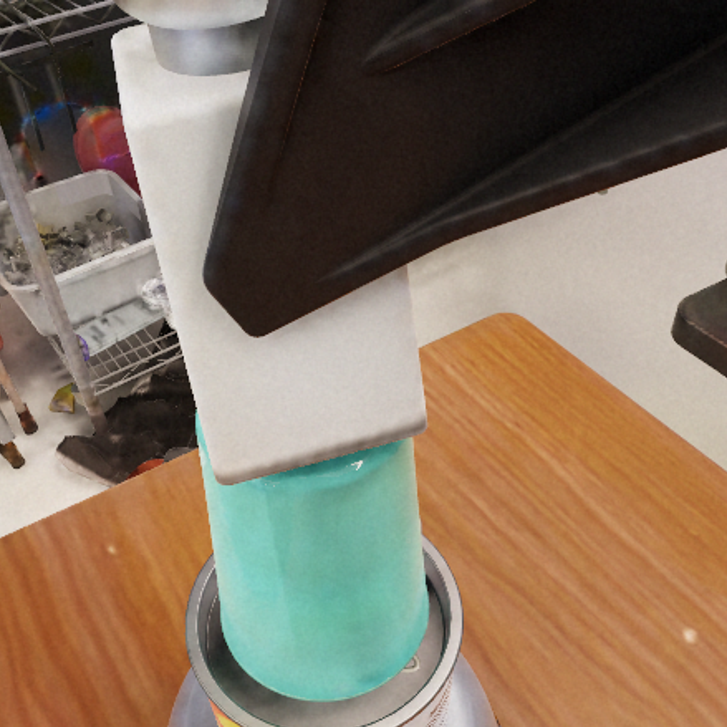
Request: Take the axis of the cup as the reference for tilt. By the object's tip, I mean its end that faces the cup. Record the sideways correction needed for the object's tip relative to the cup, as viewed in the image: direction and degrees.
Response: Left, 3.5°
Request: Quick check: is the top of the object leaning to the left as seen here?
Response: Yes.
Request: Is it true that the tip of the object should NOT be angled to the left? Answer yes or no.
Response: no
